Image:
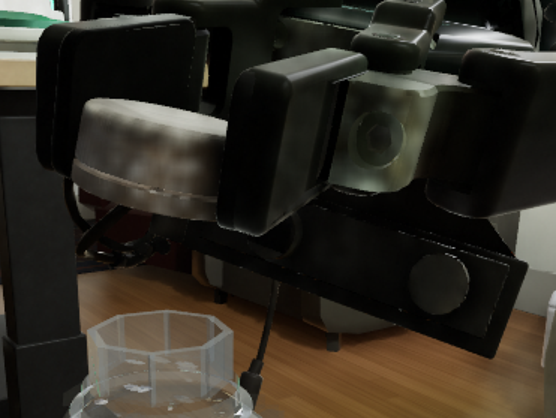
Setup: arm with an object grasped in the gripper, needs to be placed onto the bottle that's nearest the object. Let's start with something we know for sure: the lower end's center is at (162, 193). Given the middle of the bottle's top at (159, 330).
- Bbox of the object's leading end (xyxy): [70, 169, 251, 222]
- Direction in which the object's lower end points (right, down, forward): [-0.21, 0.91, 0.35]
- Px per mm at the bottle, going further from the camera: 2.0
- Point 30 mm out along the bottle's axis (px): (153, 134)
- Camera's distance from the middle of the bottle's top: 11.3 cm
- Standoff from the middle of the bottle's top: 20.8 mm
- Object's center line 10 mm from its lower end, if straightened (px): (160, 127)
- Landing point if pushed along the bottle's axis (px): (165, 320)
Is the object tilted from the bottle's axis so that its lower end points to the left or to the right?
Left
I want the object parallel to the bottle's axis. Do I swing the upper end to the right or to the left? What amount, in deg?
12.0° left
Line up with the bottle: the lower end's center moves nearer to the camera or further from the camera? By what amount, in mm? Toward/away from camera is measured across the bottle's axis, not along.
5.0 mm nearer
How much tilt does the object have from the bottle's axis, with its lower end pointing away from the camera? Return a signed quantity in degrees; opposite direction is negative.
5.1
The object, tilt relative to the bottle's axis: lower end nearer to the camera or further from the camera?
Further
